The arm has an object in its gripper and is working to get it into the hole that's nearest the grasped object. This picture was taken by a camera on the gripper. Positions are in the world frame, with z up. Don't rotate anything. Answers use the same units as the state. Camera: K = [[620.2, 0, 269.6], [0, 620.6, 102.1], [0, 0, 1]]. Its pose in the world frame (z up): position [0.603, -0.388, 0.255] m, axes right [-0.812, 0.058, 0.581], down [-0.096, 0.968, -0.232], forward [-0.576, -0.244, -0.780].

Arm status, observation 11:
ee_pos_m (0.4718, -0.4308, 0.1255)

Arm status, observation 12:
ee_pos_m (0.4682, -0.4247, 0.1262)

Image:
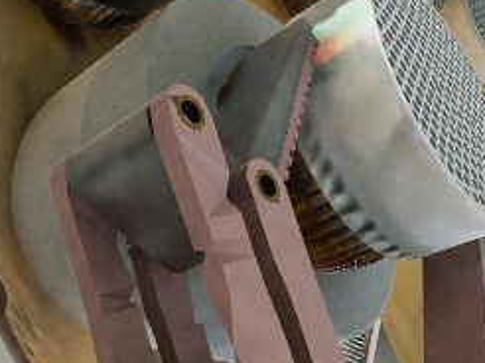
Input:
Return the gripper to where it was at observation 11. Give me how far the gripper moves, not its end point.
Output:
(0.0036, -0.0061, -0.0007)
